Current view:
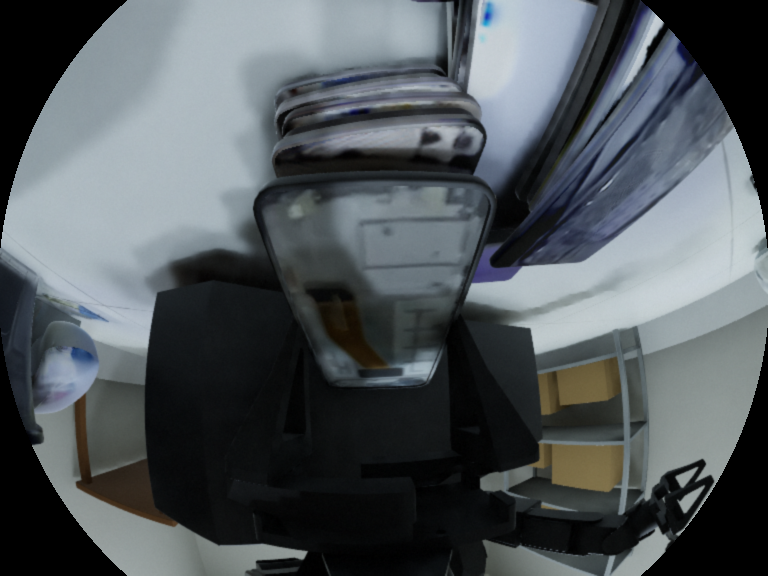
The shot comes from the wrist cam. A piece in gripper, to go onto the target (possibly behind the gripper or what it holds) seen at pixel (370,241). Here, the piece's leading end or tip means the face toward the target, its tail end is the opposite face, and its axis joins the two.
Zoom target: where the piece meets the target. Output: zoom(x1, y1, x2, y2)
zoom(200, 50, 620, 470)
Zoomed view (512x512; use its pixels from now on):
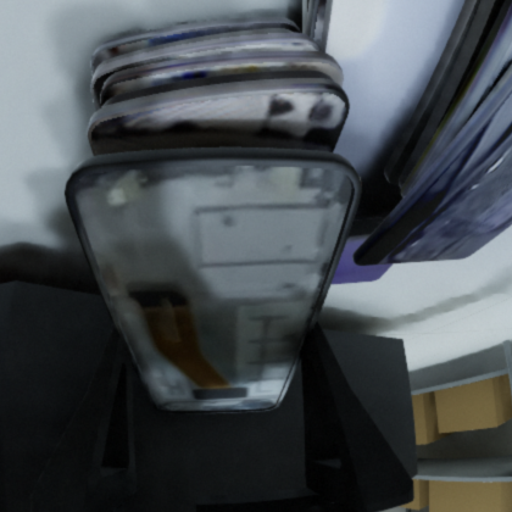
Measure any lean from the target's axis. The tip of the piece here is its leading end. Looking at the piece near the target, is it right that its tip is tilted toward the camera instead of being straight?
No
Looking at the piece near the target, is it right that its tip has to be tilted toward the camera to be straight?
Yes
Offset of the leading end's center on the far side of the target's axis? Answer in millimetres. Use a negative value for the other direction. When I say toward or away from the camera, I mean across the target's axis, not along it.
21
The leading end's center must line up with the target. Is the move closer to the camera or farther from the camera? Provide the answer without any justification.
closer
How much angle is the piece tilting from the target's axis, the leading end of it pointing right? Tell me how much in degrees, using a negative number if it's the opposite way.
0.9
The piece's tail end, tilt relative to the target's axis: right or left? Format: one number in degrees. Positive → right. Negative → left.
-0.9
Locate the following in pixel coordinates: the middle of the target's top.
(208, 233)
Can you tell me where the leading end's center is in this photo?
(215, 336)
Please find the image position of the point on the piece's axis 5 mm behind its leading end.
(215, 346)
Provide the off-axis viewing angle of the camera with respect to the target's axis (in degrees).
58.4°
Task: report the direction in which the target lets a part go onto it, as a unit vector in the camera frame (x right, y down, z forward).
[-0.05, -0.93, 0.37]
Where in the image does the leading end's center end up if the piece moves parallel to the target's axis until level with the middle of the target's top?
(212, 258)
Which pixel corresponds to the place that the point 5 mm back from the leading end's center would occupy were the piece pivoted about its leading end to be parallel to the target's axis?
(216, 348)
